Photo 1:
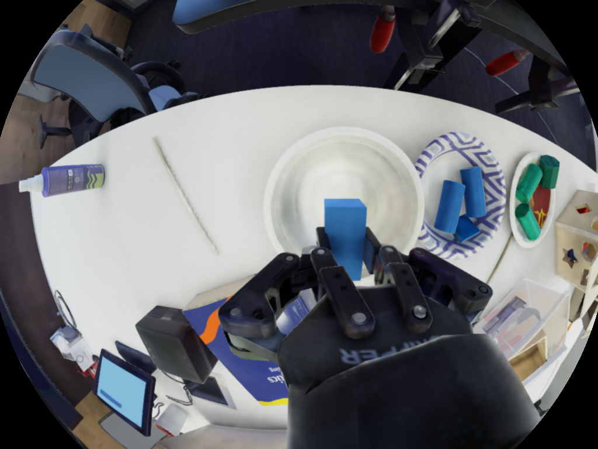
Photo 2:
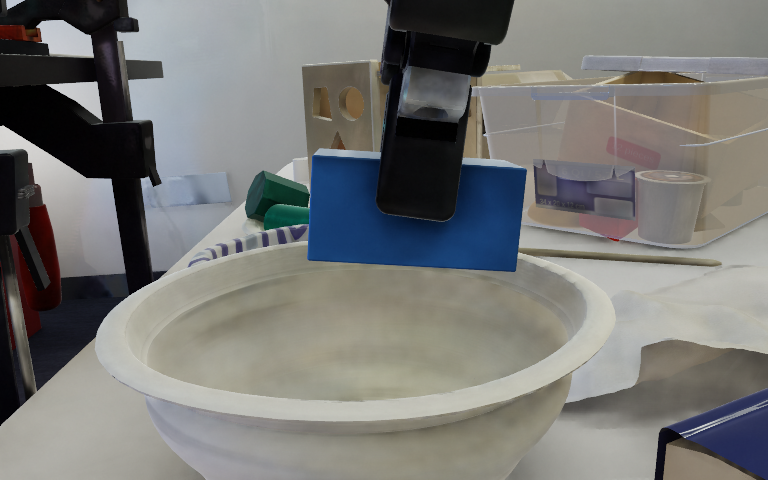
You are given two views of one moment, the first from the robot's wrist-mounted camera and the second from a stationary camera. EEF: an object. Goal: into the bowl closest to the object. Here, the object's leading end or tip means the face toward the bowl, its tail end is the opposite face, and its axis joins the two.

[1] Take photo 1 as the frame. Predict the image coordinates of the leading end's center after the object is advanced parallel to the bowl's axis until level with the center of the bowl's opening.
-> (340, 228)

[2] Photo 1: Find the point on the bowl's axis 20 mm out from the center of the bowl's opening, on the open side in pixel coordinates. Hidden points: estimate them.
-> (347, 215)

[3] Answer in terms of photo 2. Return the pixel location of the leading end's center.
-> (408, 255)

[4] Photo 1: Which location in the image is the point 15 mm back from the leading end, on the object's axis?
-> (342, 239)

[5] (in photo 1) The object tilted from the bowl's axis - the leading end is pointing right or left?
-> left

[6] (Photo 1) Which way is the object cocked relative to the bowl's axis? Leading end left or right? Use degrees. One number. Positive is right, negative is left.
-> -2.6

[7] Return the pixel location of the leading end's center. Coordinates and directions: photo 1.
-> (341, 232)

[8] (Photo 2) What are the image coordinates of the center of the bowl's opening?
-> (357, 297)

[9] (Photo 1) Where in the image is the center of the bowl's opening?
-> (345, 211)

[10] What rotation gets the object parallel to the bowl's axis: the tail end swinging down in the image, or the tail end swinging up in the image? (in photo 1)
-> up

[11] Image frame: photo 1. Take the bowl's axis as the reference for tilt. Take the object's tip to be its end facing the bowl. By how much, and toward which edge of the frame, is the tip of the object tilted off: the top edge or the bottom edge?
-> 6.2° toward the top edge

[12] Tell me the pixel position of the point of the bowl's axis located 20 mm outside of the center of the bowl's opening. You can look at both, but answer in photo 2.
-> (354, 235)

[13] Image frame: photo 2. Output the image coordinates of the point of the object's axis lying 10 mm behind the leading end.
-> (411, 223)

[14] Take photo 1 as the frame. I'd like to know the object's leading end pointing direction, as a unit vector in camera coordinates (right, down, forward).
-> [0.09, -0.32, 0.94]

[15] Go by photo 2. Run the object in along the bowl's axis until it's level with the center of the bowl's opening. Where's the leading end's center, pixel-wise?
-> (410, 299)

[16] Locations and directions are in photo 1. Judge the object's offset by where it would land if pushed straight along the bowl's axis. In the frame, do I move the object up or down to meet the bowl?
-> up

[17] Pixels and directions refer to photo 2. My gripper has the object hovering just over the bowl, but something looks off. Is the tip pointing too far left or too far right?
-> Too far left.
